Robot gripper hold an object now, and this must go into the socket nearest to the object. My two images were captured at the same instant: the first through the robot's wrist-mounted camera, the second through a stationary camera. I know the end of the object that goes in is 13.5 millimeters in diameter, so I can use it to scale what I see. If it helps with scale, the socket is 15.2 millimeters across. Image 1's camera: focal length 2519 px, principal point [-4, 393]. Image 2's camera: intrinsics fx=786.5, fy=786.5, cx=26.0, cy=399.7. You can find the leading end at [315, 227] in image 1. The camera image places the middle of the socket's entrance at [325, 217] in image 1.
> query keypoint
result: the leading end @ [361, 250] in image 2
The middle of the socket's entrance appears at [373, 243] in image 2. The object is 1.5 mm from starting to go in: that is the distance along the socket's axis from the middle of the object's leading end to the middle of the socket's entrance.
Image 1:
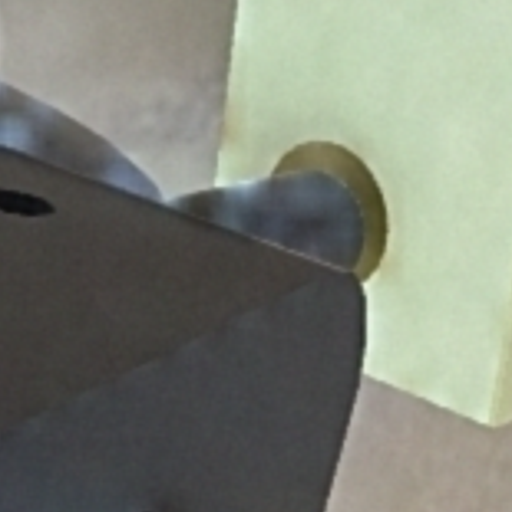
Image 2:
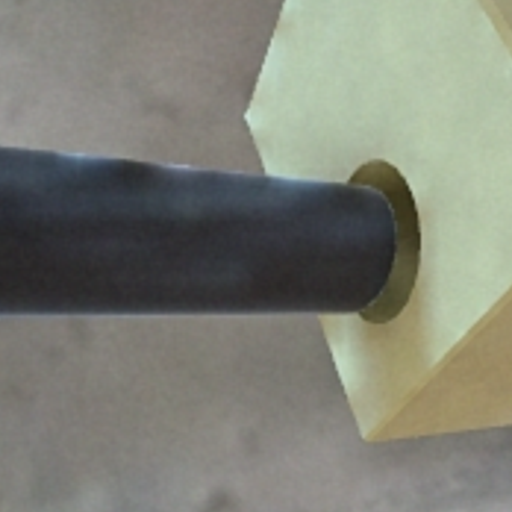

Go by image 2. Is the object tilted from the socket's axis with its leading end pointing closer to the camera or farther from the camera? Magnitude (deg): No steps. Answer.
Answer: 5° farther
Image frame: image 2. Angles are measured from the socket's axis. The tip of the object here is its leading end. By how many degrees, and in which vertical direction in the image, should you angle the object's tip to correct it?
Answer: 8° up
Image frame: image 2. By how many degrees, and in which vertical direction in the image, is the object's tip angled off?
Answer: 8° down
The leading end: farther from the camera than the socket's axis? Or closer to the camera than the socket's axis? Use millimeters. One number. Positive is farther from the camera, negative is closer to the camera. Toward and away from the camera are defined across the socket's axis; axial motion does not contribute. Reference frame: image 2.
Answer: -0.5
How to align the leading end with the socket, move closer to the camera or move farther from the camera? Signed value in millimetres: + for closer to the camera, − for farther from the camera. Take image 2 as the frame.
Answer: -0.5
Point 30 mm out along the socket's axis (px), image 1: [115, 275]
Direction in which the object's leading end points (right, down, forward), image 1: [0.59, -0.22, 0.78]
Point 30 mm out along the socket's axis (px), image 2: [58, 276]
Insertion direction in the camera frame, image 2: [0.99, -0.11, 0.08]
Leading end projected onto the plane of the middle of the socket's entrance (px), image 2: [376, 249]
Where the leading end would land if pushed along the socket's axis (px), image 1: [324, 225]
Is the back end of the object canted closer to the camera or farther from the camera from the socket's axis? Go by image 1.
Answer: Closer
